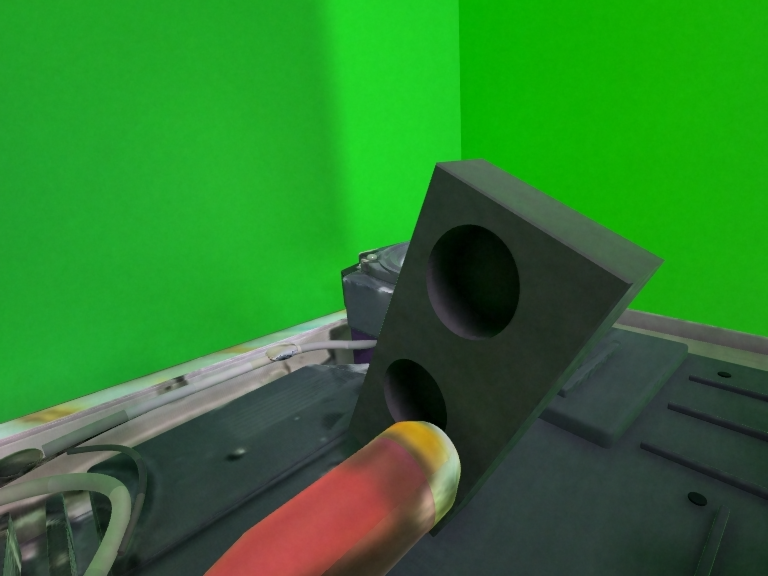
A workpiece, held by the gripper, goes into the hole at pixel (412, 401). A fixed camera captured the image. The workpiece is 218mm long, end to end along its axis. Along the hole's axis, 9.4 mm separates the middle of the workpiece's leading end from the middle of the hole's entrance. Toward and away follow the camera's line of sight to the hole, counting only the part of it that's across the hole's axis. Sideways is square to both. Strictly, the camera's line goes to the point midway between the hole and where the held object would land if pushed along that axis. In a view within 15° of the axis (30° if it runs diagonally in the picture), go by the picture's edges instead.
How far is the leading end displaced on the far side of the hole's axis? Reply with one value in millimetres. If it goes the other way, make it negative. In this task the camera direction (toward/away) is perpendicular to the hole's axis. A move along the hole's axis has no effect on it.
-7.9
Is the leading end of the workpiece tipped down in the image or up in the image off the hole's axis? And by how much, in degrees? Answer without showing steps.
1° up
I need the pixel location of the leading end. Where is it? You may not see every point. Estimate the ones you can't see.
(434,453)
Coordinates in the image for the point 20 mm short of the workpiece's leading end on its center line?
(388,491)
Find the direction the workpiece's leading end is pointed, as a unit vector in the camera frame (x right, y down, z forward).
[0.73, -0.27, 0.63]
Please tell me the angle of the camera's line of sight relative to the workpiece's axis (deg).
56
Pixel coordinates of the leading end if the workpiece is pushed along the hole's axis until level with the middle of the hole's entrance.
(453,438)
